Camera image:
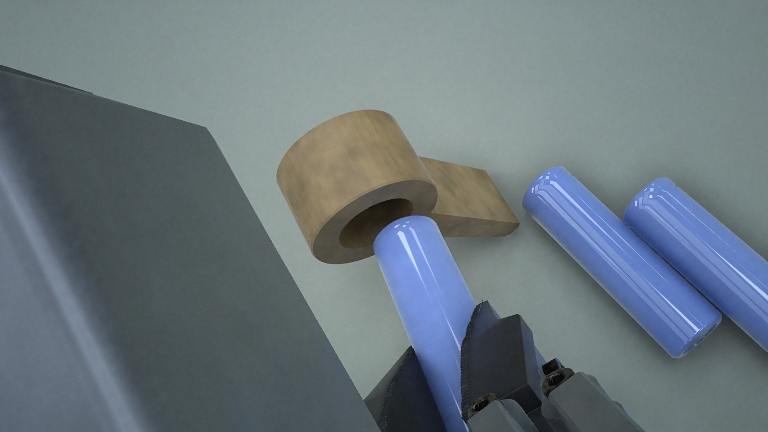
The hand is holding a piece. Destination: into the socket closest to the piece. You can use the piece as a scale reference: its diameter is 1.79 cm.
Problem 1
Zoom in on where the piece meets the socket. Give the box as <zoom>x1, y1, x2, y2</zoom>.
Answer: <zoom>280, 140, 560, 420</zoom>
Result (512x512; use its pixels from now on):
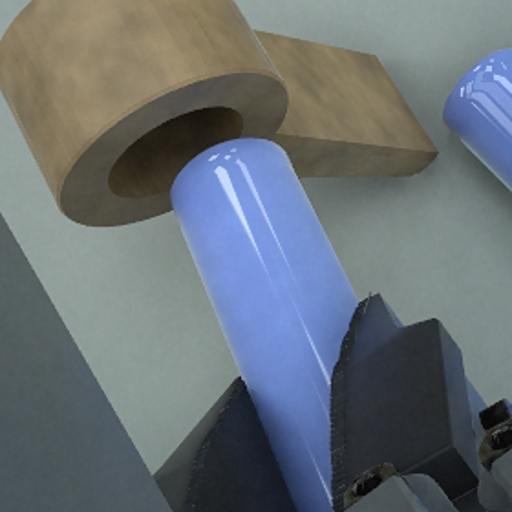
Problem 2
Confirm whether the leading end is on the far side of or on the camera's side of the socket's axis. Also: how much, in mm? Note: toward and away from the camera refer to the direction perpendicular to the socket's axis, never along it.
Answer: Far side, 3 mm
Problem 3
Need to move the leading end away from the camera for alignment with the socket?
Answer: No
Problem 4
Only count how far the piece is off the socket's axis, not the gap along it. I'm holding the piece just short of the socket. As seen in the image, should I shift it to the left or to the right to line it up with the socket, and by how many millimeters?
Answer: To the left, 5 mm
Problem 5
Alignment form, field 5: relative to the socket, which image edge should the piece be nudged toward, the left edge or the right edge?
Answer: Left edge
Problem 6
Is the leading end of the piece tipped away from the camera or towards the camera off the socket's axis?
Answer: Away
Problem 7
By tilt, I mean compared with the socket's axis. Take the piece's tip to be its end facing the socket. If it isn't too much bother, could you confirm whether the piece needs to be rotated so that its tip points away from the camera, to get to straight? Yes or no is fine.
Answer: No
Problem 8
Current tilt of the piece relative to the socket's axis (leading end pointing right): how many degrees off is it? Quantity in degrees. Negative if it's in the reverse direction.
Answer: 4
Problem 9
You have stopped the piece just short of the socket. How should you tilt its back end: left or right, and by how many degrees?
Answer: Right, 4°
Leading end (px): [227, 177]
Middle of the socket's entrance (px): [176, 153]
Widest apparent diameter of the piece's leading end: 125 px
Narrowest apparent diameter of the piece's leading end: 74 px
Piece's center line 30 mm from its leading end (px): [303, 346]
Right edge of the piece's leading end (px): [284, 149]
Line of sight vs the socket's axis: 65 degrees
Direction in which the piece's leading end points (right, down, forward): [-0.31, -0.72, 0.62]
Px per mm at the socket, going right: 7.0
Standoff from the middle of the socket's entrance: 6 mm
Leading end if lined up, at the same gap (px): [194, 186]
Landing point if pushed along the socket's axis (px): [209, 145]
